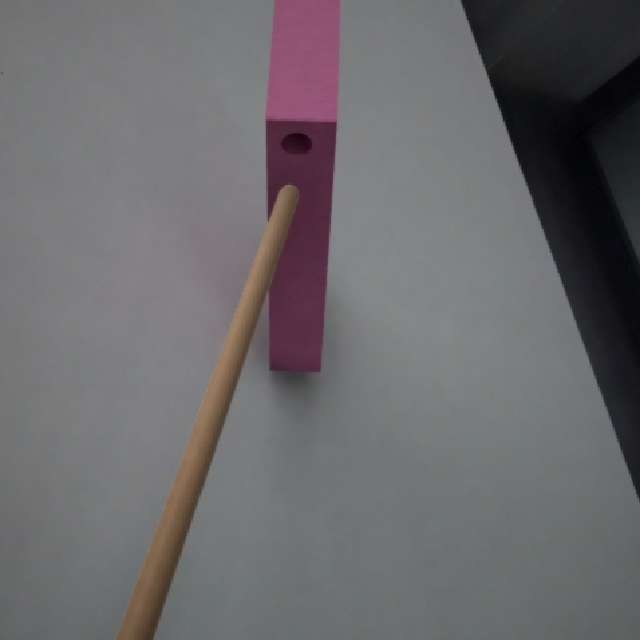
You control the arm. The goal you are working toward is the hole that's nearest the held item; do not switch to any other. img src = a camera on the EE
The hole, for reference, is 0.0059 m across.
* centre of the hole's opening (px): (296, 144)
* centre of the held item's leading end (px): (291, 187)
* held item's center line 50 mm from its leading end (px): (212, 416)
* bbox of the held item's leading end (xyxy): [282, 181, 301, 194]
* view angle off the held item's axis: 53 degrees
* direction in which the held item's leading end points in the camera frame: [0.27, -0.84, 0.48]
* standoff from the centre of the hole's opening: 6.7 mm
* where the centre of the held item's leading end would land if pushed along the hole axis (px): (293, 161)

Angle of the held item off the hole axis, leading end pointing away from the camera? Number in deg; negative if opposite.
-4

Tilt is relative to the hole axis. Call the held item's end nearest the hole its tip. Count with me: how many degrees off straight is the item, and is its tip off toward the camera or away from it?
4 degrees, toward the camera.

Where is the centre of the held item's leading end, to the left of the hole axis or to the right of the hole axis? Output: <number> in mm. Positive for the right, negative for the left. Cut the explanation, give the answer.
-0.5

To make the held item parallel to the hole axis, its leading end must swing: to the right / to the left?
left

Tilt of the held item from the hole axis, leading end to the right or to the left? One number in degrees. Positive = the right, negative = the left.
13

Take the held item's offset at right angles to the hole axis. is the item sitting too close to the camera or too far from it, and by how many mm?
too far from the camera, 5.0 mm

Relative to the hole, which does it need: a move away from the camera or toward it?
toward
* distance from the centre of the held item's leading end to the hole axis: 5.0 mm
